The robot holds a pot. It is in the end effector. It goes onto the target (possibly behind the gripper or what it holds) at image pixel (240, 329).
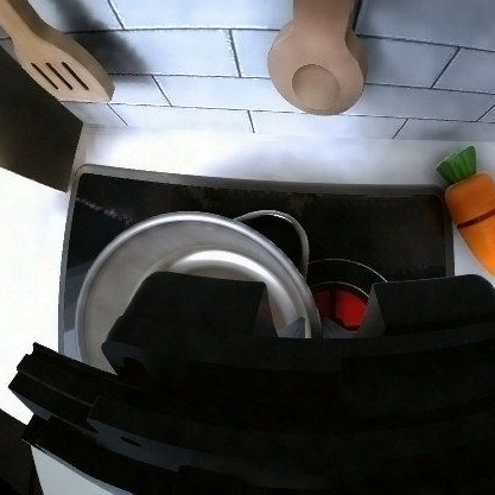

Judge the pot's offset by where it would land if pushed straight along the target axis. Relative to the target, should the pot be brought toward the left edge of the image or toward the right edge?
It should be brought toward the right edge.
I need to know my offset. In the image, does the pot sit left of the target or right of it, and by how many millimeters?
Left of it, 13 mm
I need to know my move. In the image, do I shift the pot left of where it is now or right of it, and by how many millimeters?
Right of it, 13 mm
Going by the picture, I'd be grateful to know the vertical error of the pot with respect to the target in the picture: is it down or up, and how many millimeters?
Down, 3 mm
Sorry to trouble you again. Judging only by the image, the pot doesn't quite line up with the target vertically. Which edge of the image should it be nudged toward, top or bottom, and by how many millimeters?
Top, 3 mm
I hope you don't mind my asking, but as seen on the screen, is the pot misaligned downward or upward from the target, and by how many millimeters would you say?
Downward, 3 mm
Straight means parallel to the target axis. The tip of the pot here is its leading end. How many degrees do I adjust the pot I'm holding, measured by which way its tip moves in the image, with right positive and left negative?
-3°
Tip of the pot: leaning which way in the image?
Right
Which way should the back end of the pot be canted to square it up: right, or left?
It should be canted right.
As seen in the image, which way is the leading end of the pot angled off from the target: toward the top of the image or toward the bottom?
bottom
